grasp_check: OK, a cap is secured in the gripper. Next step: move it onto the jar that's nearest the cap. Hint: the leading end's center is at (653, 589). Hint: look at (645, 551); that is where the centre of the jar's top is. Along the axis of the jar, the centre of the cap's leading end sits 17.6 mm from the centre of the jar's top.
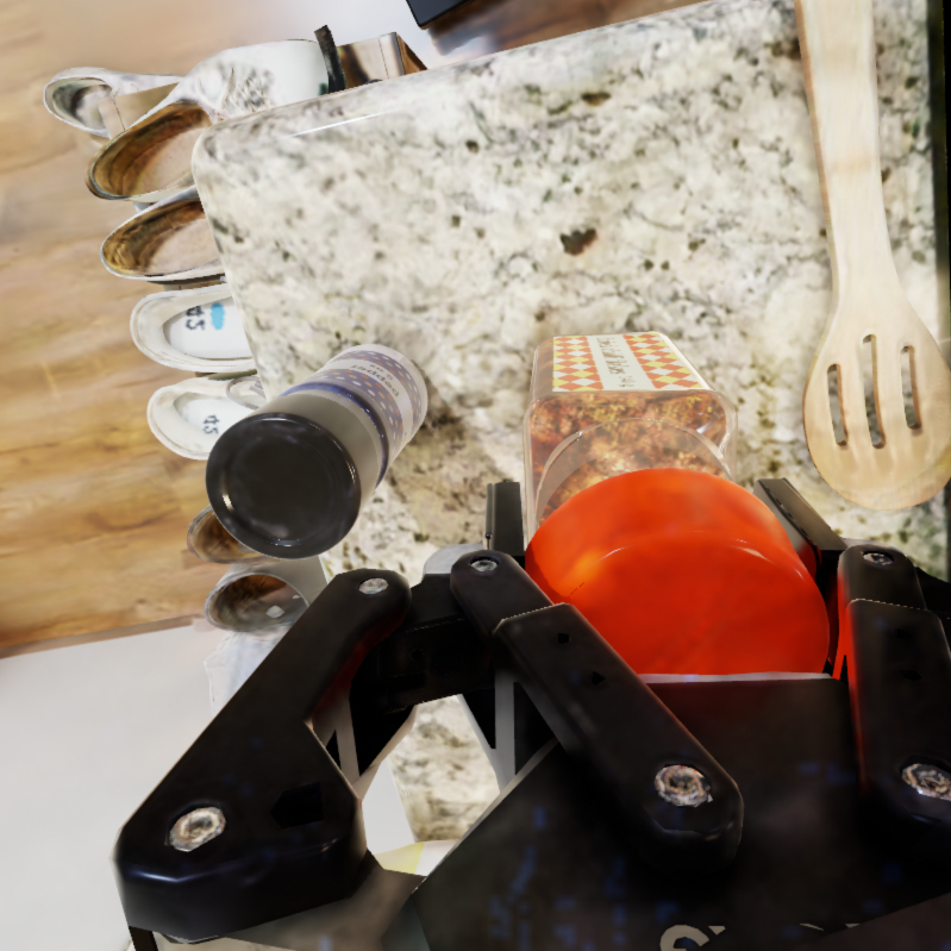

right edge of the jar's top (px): (756, 521)
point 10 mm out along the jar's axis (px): (651, 571)
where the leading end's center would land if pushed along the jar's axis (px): (642, 551)
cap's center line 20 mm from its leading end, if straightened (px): (669, 645)
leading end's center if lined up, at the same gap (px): (656, 589)
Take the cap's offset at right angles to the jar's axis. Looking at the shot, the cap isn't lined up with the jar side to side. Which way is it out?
Left
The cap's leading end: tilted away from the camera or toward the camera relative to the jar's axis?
toward
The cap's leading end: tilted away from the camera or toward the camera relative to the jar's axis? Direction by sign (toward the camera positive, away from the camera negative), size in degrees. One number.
7.5
